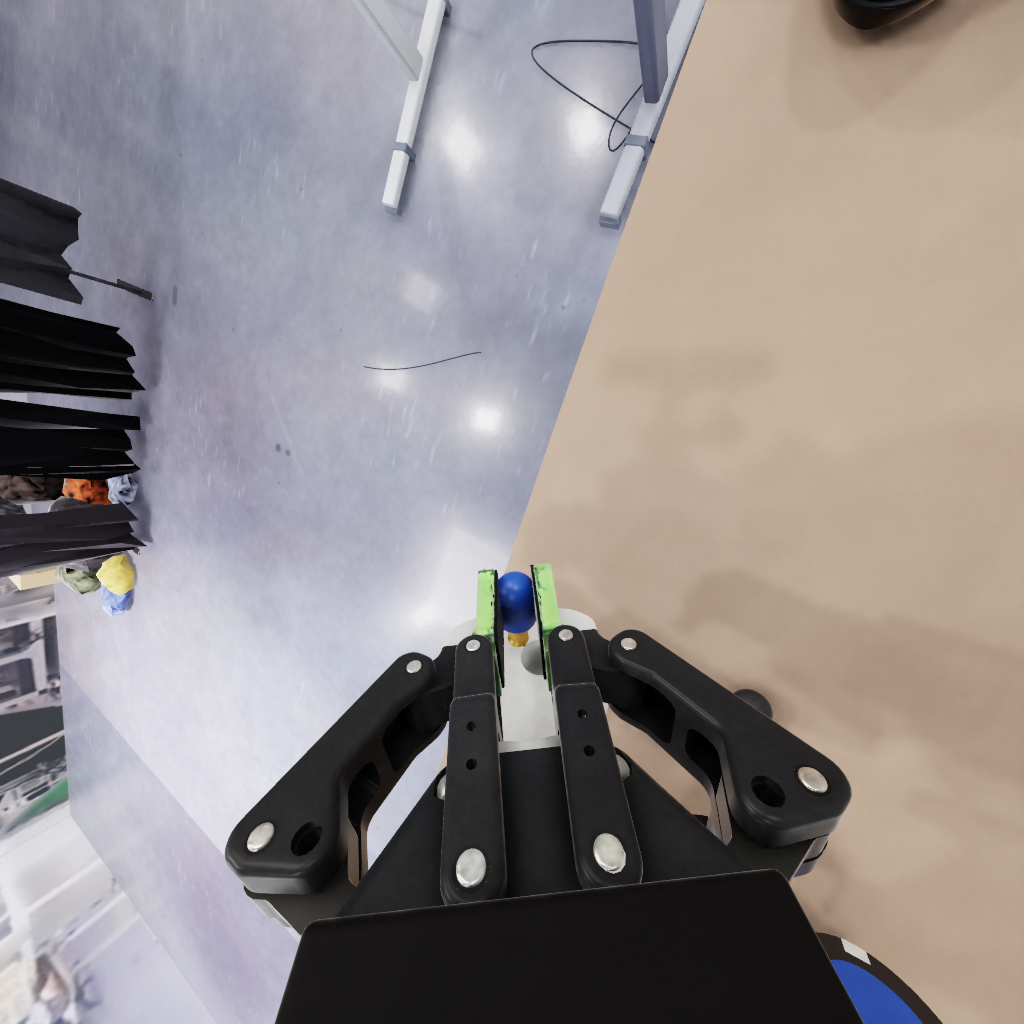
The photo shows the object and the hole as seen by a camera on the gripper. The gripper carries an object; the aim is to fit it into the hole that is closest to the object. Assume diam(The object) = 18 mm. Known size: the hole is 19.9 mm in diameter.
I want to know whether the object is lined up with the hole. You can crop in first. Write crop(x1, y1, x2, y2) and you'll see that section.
crop(410, 570, 580, 740)
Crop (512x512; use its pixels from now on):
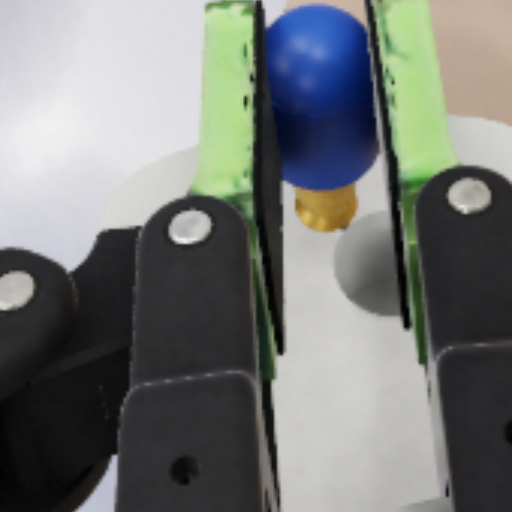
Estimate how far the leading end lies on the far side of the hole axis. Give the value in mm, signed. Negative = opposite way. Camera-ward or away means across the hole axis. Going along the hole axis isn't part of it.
-2.5
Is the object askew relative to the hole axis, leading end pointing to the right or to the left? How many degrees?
0°
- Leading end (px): [326, 210]
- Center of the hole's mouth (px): [390, 261]
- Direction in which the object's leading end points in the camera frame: [0.05, 0.79, 0.61]
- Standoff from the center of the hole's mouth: 19.2 mm
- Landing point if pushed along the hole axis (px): [330, 276]
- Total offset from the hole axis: 10.7 mm
